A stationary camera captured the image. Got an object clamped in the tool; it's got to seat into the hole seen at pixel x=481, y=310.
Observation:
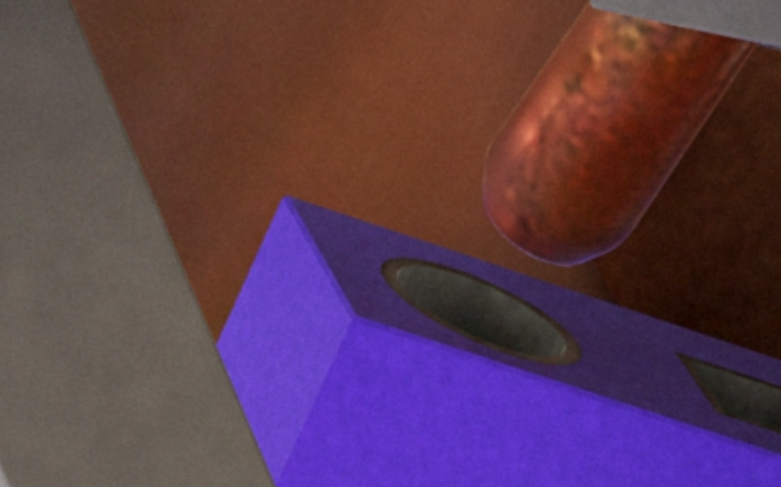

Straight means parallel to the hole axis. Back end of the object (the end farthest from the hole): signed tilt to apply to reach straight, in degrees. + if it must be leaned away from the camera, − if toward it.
7°

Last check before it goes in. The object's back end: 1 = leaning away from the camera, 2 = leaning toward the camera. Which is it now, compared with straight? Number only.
2

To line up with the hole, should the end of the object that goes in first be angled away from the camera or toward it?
toward

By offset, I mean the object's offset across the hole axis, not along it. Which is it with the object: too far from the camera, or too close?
Too close to the camera, 19 mm.

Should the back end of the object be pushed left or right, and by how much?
Left, 9°
